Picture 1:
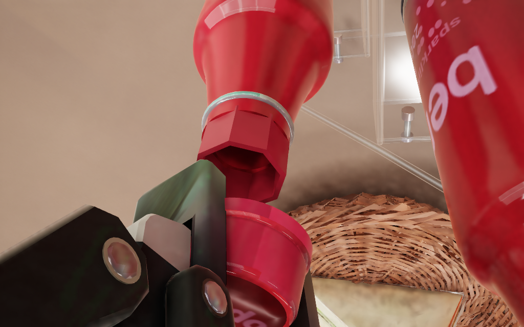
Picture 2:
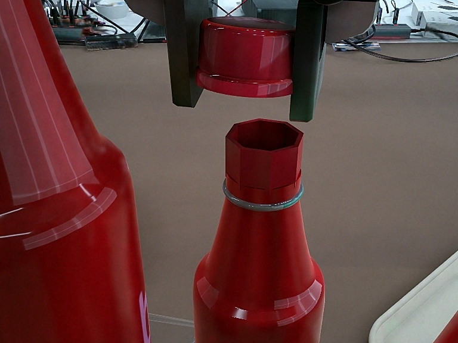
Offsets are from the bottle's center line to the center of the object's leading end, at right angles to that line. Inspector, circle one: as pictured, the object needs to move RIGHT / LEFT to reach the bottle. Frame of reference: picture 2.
Right
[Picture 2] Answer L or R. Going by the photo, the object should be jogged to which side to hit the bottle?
R
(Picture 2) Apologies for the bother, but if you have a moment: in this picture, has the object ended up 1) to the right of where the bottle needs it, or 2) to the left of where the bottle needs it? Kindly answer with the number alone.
2
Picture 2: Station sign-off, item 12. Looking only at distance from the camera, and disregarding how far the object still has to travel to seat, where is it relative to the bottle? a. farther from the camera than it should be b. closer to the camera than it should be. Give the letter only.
b
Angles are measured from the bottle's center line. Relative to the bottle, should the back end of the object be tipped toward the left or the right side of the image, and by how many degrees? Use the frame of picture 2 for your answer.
Toward the left side, 4.0 degrees
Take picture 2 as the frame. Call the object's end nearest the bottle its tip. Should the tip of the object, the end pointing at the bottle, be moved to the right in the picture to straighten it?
Yes
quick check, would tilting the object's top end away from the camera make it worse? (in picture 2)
yes
